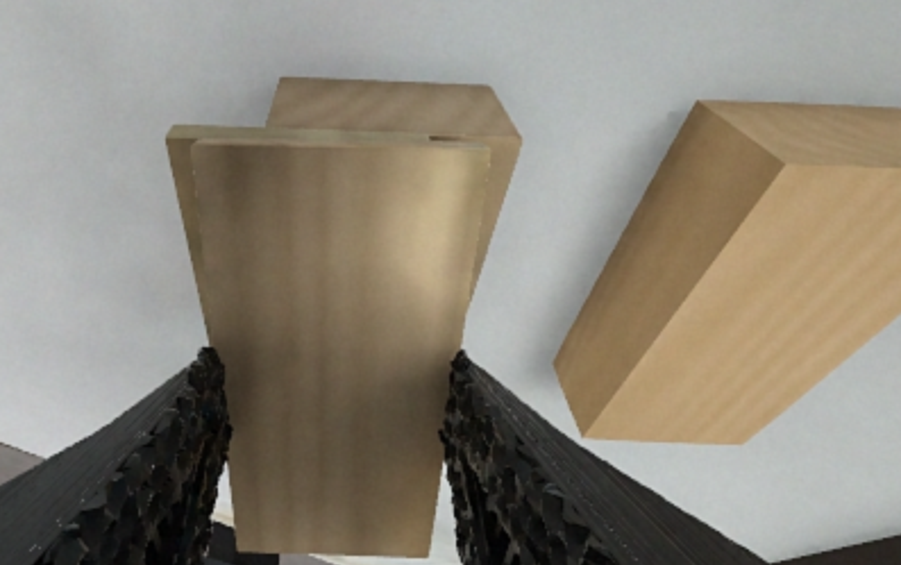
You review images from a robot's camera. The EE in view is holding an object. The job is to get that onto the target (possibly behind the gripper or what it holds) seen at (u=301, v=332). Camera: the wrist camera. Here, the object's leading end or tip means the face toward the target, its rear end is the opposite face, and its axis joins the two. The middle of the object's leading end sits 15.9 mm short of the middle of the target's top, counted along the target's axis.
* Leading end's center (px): [335, 378]
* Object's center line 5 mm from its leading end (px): [335, 394]
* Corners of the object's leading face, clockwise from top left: [199, 137], [483, 141], [425, 537], [241, 531]
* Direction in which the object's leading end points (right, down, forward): [0.03, -0.43, 0.90]
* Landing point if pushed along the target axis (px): [337, 323]

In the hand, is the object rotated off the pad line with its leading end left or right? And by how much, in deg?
0 degrees

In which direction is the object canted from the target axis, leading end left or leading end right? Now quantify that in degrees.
Right, 1 degree

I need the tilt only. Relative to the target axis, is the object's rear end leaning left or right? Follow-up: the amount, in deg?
Left, 1 degree

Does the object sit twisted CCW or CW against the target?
It sits twisted 2° CCW.

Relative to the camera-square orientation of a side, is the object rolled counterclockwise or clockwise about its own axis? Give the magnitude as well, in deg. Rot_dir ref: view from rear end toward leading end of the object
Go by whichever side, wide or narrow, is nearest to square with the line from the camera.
Counterclockwise, 1 degree

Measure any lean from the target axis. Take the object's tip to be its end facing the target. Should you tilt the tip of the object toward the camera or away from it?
toward

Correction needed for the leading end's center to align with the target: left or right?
Left

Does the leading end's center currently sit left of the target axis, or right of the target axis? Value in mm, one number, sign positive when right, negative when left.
8.5

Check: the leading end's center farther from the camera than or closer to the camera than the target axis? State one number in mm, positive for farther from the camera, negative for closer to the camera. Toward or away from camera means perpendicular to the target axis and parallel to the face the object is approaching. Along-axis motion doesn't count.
-4.2
